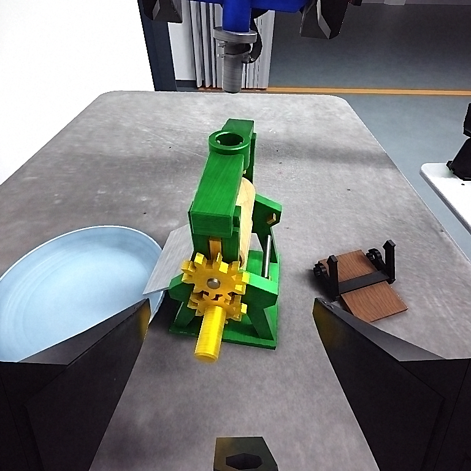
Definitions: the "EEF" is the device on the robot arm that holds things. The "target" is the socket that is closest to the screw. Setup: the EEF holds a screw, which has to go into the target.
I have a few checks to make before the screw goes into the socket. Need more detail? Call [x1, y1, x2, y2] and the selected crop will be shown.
[110, 0, 310, 200]
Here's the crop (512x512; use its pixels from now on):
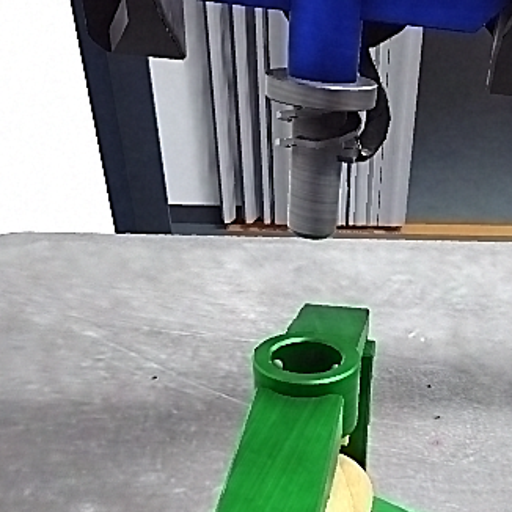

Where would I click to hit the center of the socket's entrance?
(306, 355)

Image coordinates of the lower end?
(311, 233)

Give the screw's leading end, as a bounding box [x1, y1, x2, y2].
[287, 225, 335, 241]

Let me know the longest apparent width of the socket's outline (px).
74

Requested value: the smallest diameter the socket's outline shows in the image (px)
34

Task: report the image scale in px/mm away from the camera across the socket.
1.7

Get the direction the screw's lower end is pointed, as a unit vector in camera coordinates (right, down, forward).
[-0.09, 0.70, 0.71]

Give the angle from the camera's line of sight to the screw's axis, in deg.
74

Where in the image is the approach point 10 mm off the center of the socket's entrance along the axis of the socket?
(306, 318)

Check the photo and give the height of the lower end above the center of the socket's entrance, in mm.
29.4

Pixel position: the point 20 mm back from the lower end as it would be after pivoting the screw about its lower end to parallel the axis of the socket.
(311, 135)

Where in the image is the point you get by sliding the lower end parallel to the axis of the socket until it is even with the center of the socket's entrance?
(311, 349)

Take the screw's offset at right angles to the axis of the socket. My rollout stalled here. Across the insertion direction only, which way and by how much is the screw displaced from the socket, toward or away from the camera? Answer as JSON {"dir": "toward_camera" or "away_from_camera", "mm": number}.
{"dir": "away_from_camera", "mm": 3.4}

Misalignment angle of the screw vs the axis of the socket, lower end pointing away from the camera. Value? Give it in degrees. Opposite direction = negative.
-1

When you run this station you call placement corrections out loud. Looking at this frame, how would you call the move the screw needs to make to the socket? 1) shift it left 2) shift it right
1

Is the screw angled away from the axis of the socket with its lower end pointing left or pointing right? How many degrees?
4 degrees left

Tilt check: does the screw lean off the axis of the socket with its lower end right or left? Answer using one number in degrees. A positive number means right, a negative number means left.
-4
